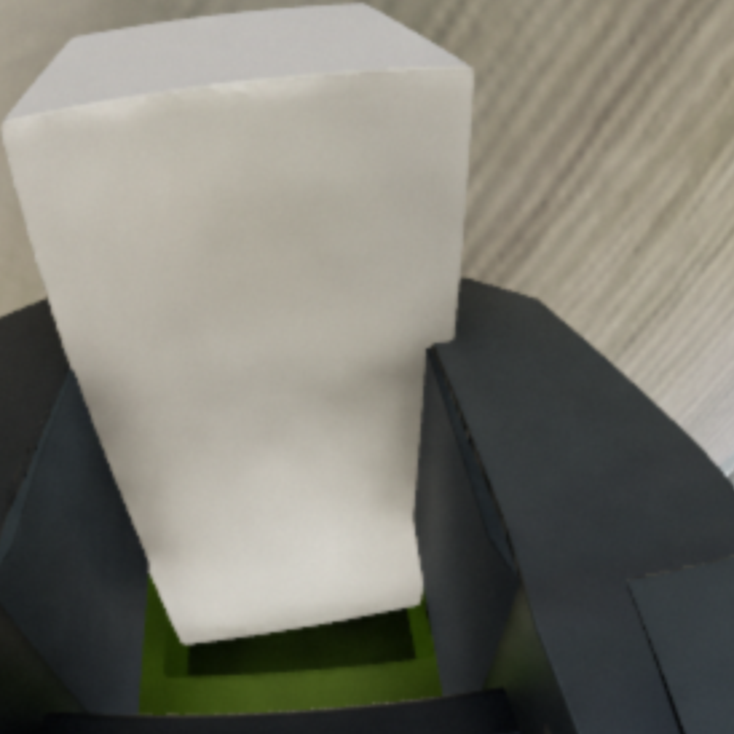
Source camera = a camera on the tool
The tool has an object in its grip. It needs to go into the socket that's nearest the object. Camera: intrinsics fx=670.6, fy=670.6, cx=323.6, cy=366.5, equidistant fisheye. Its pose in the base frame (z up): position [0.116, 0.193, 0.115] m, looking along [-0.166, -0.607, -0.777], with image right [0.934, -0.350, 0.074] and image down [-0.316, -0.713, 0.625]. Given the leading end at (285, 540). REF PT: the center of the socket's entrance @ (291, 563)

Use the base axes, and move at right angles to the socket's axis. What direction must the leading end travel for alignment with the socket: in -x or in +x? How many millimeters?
1 mm +x
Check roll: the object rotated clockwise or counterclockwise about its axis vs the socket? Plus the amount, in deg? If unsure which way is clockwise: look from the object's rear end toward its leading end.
6 degrees counterclockwise
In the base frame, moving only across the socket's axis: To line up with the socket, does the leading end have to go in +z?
yes
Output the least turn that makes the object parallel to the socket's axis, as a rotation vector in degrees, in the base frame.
[0, 0, -1]
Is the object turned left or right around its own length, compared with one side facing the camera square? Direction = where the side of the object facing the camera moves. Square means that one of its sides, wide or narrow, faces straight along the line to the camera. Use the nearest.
right
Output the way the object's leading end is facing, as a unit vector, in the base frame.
[-0.31, -0.95, -0.01]
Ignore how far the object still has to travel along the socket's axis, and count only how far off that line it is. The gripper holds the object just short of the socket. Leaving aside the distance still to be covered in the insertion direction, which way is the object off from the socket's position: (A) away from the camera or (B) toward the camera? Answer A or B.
A
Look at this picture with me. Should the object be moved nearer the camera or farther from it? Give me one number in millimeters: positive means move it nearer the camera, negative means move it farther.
+3 mm
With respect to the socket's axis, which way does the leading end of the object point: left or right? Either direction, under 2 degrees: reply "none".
none
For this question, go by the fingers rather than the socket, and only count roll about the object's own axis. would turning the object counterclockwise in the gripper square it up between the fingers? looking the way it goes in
no
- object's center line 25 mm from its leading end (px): (266, 402)
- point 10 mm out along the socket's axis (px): (286, 517)
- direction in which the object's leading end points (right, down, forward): [0.04, 0.77, 0.63]
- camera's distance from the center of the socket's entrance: 8.9 cm
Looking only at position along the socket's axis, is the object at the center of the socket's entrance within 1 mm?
yes
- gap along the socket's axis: 1 mm
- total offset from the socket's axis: 3 mm
